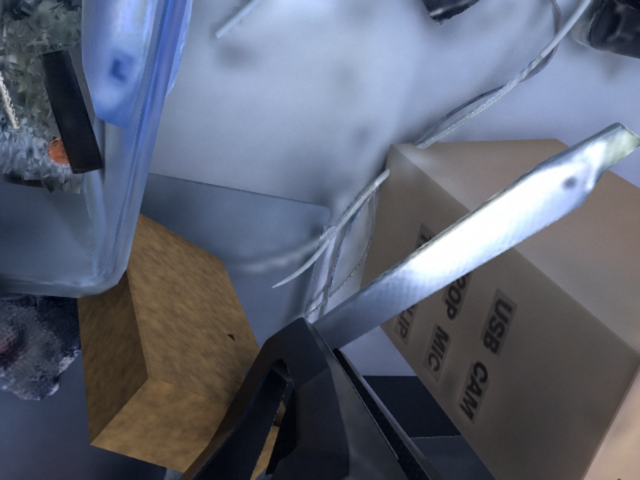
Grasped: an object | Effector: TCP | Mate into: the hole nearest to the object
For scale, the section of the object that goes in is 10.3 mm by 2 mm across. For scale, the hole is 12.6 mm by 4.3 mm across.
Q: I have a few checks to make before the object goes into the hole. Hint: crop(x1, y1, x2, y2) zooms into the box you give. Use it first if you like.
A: crop(210, 280, 370, 440)
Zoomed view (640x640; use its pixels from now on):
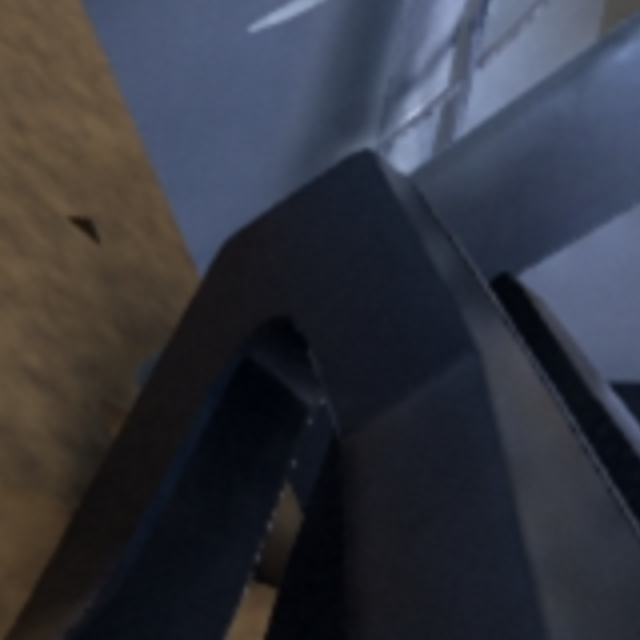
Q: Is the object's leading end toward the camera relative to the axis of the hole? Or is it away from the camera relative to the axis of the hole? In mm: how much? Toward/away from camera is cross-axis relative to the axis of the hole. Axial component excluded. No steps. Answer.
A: Away, 2.4 mm
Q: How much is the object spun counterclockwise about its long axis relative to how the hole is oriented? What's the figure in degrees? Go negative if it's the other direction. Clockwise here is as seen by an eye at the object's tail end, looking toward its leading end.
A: -12.9
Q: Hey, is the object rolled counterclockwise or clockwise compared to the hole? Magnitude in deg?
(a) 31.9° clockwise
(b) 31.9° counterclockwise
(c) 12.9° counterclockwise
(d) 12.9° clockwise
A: d
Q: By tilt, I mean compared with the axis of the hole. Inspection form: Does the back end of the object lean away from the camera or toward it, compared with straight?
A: The back end leans 7.6° toward the camera.
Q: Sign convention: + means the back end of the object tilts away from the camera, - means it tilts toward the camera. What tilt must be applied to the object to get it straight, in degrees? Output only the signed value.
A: +7.6
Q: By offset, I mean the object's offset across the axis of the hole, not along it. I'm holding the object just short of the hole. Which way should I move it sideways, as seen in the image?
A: Right.
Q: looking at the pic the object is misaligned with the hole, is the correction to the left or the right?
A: to the right
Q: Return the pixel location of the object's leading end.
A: (175, 410)
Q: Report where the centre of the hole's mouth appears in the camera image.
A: (170, 446)
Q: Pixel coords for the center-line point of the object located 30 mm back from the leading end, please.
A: (507, 199)
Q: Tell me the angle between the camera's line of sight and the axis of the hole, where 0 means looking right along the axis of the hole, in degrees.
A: 65.8°
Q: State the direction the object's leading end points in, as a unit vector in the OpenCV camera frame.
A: [-0.78, 0.54, 0.32]
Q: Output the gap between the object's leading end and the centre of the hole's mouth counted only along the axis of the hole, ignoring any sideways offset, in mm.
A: 1.1 mm
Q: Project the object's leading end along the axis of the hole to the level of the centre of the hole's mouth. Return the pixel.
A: (165, 421)
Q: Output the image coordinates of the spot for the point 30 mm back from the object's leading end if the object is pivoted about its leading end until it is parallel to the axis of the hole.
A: (454, 110)
